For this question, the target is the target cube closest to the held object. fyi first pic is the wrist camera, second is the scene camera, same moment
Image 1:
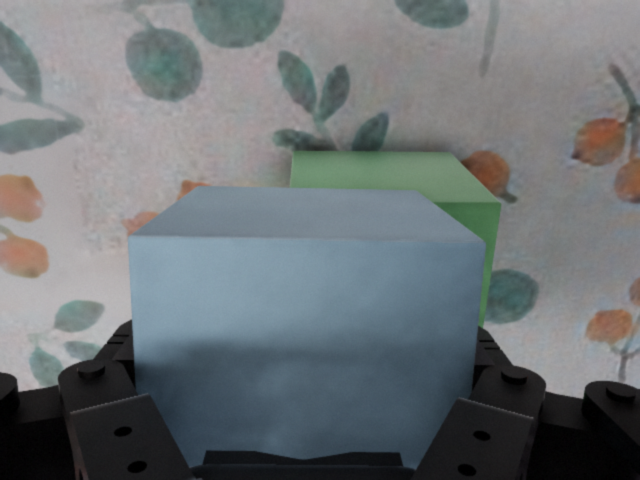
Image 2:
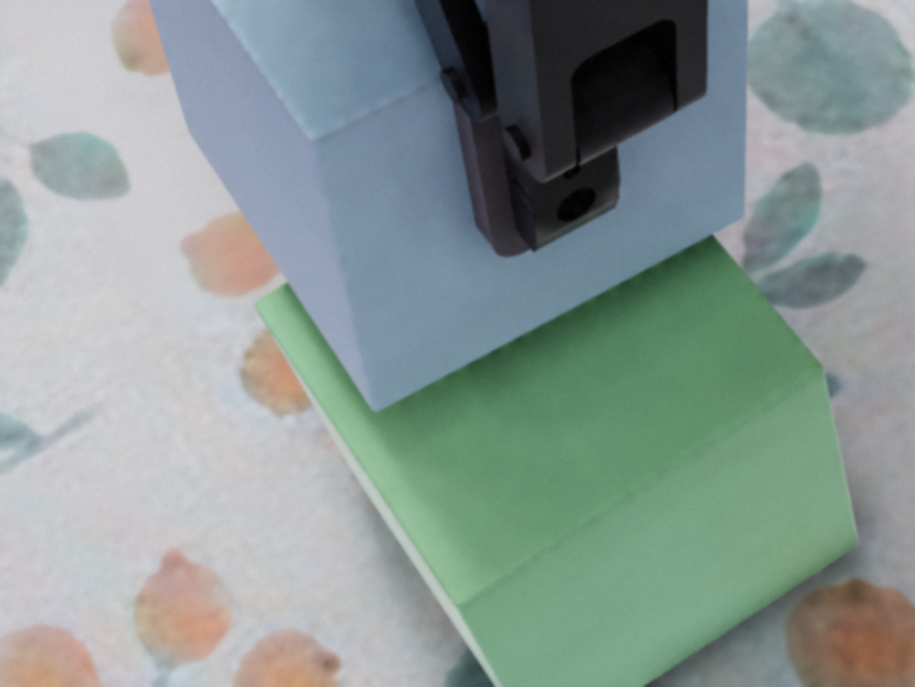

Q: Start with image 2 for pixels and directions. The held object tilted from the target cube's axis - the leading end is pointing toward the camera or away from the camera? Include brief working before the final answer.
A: If it were straight, the held object would be seen about 36° from end-on
It's seen about 38° from end-on
Its tail end leans 38 - 36 = 2° away from the camera, so its leading end points toward the camera
So: toward
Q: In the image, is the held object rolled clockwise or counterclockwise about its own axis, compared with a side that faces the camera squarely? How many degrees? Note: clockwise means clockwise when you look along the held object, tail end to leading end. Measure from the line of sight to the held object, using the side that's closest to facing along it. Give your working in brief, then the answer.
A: Across its leading end, its midline runs from (277, 267) to (635, 83)
Square to the camera, that would run from (255, 207) to (664, 140)
So it's rolled about 22° counterclockwise
So: counterclockwise, 22°
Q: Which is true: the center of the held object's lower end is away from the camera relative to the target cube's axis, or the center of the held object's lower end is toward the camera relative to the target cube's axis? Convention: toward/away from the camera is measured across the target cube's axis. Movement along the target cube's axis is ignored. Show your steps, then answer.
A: Image 2: leading end at (459, 173), target cube at (527, 332)
Image 1: leading end at (305, 293), target cube at (388, 298)
Let g be the gap along the axis, d the offset away from image 2's camera, and s the offset to the right in image 2
s ≈ -0.8 mm
In image 2 it looks 29.2 mm out along the axis: 0.52 g + 0.85 d = 29.2
In image 1 it looks -8.9 mm out along the axis: 0.48 g - 0.45 d - 0.75 s = -8.9
Solving: g = 7.9 mm, d = 29.5 mm
So: away
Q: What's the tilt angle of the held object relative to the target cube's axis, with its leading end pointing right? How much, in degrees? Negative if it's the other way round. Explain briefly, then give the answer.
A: Leading end at (459, 173)
20 mm back along its center line: (447, 98)
If it were straight, that would be at (432, 106)
The difference has a component of 16.6 px right
At about 6.16 px/mm, that's 16.6 / 6.16 = 2.7 mm
Its tail end leans asin(2.7 / 20) = 8° that way, so its leading end points left
So: -8
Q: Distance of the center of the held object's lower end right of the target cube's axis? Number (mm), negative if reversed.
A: -0.8
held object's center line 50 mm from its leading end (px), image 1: (304, 361)
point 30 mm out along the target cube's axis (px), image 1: (402, 345)
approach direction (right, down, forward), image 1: [-0.02, -0.37, 0.93]
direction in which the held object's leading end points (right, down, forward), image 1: [-0.02, -0.24, 0.97]
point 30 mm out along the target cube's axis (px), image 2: (490, 238)
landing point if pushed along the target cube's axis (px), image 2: (469, 198)
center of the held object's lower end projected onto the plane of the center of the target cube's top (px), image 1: (305, 282)
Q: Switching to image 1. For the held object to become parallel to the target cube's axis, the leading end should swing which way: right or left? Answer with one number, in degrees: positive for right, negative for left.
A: 1
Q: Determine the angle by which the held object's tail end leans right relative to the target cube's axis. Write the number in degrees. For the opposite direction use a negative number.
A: 1
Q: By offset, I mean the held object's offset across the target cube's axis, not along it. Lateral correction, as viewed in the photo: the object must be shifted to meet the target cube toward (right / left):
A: Right
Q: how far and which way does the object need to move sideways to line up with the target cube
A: 27.5 mm right
